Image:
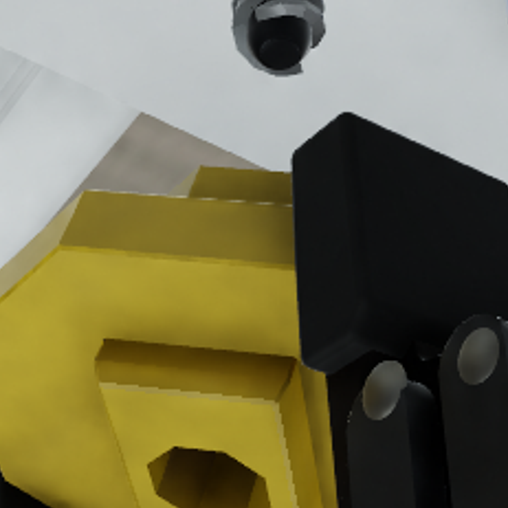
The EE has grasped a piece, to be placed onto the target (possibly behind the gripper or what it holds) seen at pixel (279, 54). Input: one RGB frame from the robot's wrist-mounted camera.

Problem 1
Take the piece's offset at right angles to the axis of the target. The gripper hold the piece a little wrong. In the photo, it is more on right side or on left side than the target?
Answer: Left side
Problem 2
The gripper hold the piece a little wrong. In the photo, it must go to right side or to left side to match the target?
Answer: Right side
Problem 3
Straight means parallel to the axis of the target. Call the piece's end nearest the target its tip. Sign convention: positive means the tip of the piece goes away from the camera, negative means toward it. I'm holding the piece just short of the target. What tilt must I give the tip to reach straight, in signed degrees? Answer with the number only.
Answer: -4
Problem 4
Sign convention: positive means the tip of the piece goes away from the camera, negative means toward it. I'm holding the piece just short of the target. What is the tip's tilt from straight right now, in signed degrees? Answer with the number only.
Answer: 4
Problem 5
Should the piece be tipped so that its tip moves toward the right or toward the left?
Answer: Its tip should move toward the left.
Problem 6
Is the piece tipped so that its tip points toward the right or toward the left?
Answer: Its tip points toward the right.
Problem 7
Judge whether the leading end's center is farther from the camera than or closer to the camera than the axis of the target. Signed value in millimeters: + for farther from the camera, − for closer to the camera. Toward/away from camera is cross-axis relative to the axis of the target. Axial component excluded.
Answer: 6.3
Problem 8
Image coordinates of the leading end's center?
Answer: (279, 273)
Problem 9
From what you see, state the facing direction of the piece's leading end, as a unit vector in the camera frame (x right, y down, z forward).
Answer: [0.20, -0.74, 0.64]
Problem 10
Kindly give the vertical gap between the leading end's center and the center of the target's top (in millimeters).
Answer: 25.2
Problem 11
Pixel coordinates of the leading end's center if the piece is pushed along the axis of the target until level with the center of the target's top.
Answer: (273, 97)
